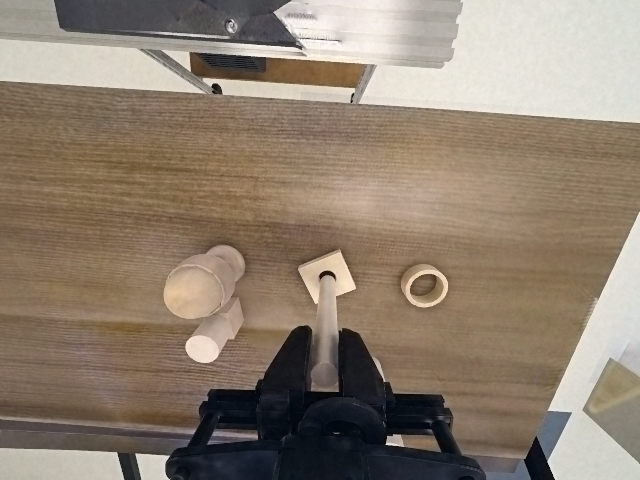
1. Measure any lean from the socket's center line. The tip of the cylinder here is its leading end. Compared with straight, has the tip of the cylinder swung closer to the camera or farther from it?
farther

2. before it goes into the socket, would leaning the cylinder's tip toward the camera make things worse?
no

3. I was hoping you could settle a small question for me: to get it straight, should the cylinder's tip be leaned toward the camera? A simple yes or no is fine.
Yes

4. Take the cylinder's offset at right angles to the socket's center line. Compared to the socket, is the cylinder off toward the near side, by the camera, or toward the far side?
Toward the far side, 3.5 mm.
